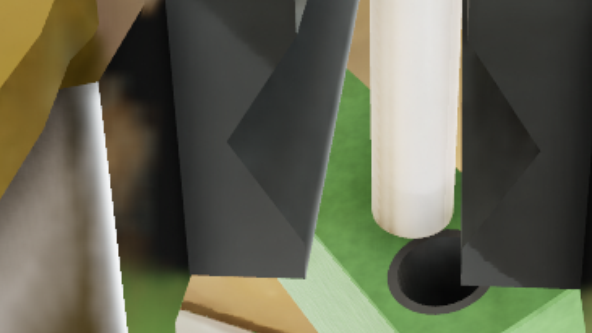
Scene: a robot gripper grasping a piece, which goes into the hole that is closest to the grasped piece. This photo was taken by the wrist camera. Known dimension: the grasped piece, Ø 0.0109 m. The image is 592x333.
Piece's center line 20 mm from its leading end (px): (414, 96)
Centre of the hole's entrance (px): (441, 270)

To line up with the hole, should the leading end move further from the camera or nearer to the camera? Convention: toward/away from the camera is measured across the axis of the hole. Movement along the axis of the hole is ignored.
Nearer
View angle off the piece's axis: 46 degrees
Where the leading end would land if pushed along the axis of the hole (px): (414, 220)

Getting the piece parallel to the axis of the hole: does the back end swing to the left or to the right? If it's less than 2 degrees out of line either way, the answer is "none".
Left
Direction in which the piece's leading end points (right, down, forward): [0.00, 0.83, 0.56]
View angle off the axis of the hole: 43 degrees
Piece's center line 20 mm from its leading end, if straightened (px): (381, 100)
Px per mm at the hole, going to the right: 7.7
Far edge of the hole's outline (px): (432, 238)
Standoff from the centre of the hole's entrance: 1.6 mm
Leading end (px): (412, 212)
